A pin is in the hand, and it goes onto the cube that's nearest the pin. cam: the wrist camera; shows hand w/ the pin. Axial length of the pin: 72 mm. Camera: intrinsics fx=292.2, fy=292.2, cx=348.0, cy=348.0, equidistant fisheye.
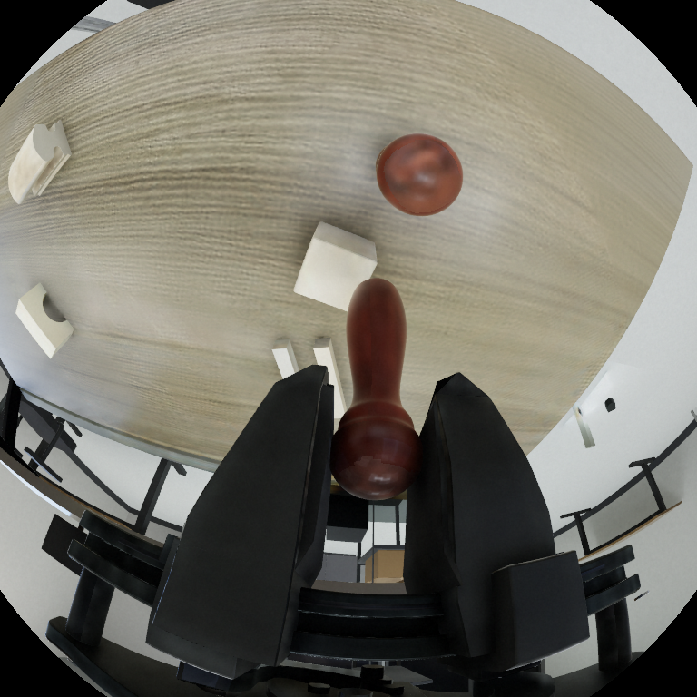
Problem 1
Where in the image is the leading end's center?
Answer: (376, 298)

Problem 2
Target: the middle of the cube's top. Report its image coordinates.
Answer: (333, 277)

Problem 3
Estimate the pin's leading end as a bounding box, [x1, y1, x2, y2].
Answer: [352, 276, 399, 318]

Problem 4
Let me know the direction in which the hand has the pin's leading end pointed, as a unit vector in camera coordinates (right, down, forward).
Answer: [0.07, -0.60, 0.80]

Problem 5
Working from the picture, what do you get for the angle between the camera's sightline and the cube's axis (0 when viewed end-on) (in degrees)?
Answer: 25

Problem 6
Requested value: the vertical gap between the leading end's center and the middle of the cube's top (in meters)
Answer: 0.0241

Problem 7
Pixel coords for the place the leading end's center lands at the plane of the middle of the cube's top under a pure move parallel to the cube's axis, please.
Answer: (374, 271)

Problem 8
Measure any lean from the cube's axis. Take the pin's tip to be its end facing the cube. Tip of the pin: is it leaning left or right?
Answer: Right.

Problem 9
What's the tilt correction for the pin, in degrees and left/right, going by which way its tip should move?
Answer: 2° left

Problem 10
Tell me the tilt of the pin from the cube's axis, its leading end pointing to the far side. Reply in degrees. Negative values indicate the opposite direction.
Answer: 1

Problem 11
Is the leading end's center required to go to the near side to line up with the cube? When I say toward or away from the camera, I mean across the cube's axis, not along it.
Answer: no

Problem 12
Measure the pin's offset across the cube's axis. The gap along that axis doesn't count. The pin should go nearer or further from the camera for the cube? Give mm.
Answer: Further, 4.4 mm.
